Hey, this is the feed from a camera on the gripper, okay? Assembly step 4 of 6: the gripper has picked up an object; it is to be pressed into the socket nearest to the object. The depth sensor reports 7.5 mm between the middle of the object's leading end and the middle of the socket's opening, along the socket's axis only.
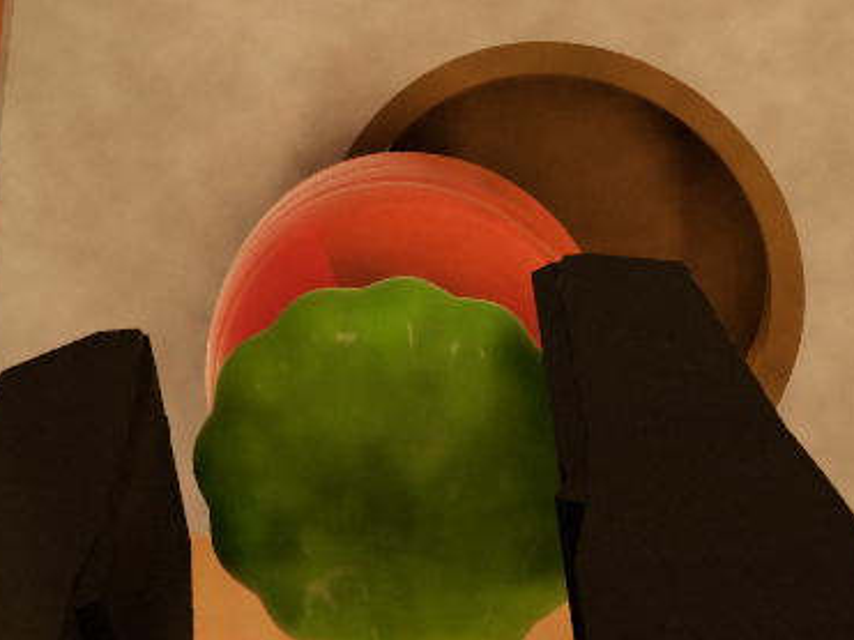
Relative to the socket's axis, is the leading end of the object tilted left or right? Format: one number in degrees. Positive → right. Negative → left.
-5

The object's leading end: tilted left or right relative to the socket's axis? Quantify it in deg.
left, 5 deg

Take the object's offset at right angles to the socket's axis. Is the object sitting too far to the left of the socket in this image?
Yes

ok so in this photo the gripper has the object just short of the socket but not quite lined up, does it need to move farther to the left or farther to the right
farther to the right

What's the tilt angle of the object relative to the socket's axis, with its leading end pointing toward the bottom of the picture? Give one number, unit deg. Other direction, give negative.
1

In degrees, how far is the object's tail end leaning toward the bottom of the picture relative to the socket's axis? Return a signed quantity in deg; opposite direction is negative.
-1

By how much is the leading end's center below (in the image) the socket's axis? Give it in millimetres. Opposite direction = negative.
4.1
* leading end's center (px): [408, 347]
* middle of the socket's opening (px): [548, 291]
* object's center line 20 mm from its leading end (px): [401, 401]
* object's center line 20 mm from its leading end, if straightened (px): [381, 403]
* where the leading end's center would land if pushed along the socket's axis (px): [416, 328]
